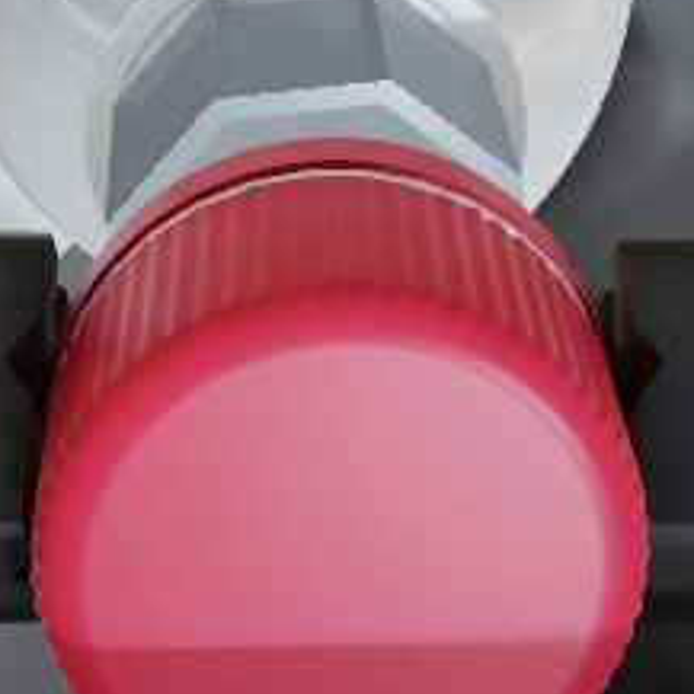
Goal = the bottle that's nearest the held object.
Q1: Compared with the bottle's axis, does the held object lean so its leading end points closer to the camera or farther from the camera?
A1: farther
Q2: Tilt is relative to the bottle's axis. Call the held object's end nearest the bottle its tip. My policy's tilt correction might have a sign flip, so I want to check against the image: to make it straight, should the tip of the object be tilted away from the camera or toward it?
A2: The tip should be tilted toward the camera.
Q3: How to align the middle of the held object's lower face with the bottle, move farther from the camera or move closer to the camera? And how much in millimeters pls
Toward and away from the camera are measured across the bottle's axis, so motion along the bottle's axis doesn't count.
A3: closer, 4.3 mm
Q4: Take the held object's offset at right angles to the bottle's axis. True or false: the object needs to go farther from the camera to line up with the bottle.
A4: False
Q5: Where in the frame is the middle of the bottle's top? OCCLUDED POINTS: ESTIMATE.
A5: (324, 277)
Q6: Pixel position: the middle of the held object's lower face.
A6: (331, 394)
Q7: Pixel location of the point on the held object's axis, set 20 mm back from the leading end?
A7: (343, 569)
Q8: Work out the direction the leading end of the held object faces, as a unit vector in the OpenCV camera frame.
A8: [-0.08, -0.31, 0.95]
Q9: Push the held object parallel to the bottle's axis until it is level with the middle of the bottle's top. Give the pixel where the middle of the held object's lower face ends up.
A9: (325, 341)
